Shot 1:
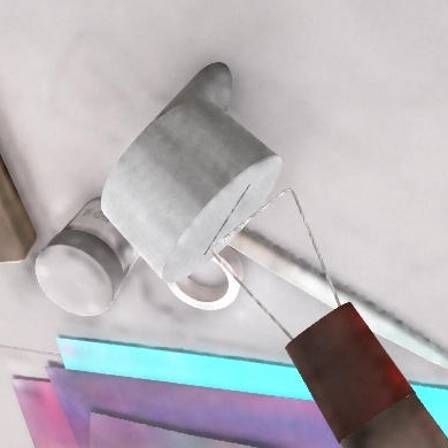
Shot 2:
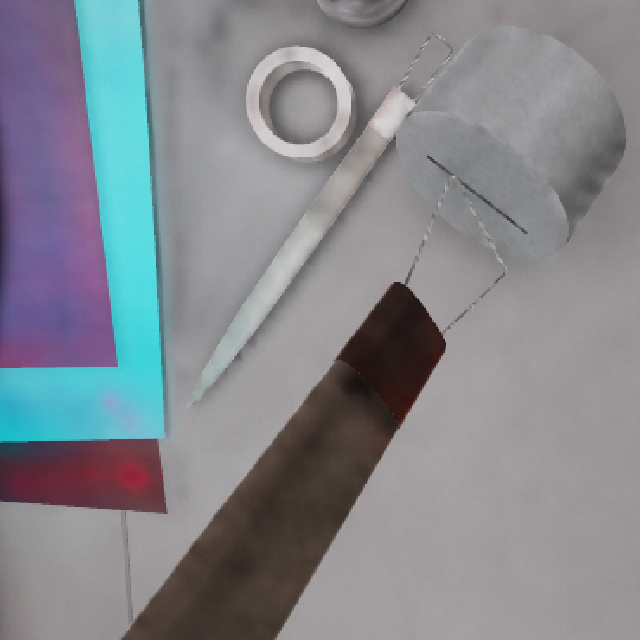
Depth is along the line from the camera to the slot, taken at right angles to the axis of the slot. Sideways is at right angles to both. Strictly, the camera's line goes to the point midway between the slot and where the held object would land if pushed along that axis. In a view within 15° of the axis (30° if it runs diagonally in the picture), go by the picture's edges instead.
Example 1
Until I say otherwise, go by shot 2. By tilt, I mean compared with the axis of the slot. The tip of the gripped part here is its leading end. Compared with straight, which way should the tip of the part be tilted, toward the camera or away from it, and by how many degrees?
Toward the camera, 23°
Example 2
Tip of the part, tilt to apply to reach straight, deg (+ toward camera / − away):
23°
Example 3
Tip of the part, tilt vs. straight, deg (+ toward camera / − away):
-23°
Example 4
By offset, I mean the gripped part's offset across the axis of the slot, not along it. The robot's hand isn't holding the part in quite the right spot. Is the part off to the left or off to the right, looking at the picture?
It's off to the right.
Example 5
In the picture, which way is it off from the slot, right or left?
right
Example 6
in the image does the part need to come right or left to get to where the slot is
left
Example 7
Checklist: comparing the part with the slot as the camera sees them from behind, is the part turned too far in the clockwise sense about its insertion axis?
Yes
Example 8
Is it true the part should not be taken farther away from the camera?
Yes
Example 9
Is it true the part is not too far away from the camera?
No
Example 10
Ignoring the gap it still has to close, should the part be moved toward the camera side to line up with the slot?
Yes
